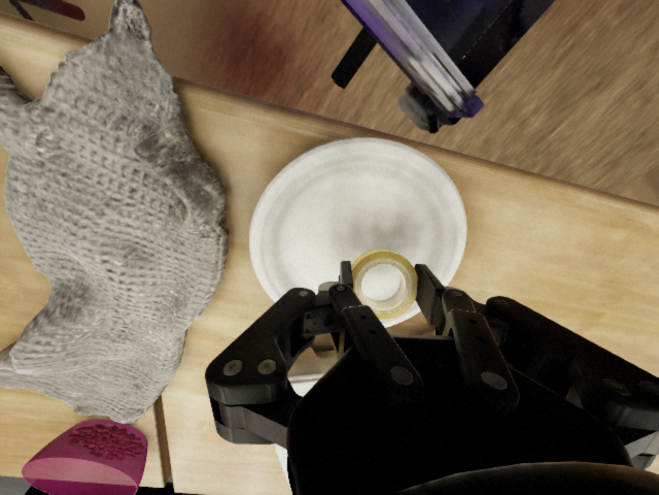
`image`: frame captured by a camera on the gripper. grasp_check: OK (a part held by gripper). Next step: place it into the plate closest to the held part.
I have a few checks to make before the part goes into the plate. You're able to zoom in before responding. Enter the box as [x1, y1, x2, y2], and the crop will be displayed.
[170, 80, 580, 490]
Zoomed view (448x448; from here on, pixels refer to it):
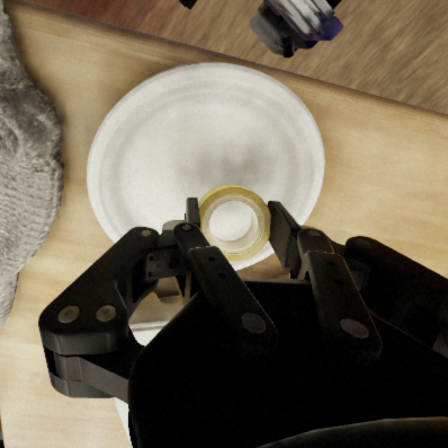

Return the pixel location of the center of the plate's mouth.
[206, 193]

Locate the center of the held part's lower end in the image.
[229, 219]

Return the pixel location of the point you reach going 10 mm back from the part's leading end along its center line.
[232, 223]

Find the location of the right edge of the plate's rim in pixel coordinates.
[314, 161]

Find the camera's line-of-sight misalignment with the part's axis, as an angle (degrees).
18°

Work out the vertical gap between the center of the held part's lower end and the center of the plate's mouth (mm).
10.1 mm

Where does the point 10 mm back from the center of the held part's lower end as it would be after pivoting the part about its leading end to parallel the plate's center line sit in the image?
[232, 228]

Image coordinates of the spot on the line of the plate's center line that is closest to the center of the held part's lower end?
[208, 201]

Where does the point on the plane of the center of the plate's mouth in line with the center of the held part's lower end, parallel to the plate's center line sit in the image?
[226, 210]

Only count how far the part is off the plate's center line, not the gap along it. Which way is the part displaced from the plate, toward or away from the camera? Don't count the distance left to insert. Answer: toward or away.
away

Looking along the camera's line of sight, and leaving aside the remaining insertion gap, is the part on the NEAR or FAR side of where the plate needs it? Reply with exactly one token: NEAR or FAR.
FAR

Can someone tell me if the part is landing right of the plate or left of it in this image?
It's landing right of it.

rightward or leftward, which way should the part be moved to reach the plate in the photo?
leftward

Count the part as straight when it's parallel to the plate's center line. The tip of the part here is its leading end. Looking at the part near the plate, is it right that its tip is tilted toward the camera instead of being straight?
No
